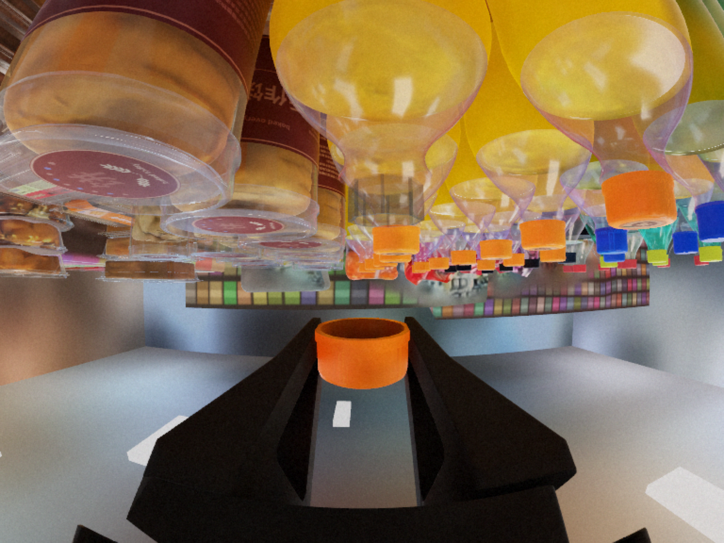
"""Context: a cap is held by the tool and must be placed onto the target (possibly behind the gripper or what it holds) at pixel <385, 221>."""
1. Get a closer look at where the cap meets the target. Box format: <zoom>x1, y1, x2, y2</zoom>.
<zoom>240, 190, 480, 430</zoom>
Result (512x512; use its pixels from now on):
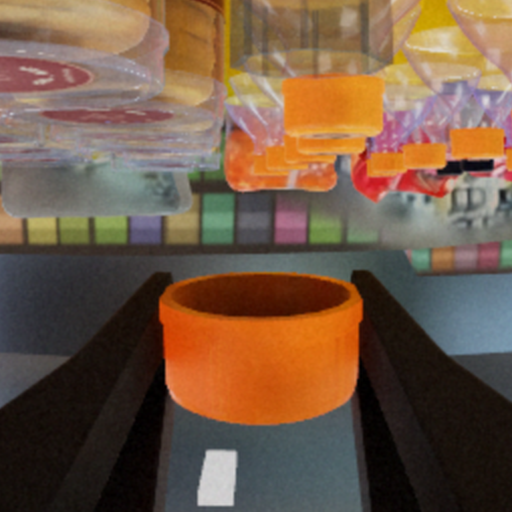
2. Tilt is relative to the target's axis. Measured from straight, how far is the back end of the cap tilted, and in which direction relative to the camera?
6°, away from the camera
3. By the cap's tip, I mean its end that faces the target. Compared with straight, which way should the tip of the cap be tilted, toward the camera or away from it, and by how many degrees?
Away from the camera, 6°
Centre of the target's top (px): [311, 65]
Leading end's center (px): [260, 293]
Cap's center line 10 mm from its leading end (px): [261, 354]
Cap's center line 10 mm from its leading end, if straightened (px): [261, 356]
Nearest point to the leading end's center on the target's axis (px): [312, 290]
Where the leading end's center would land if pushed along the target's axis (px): [260, 62]
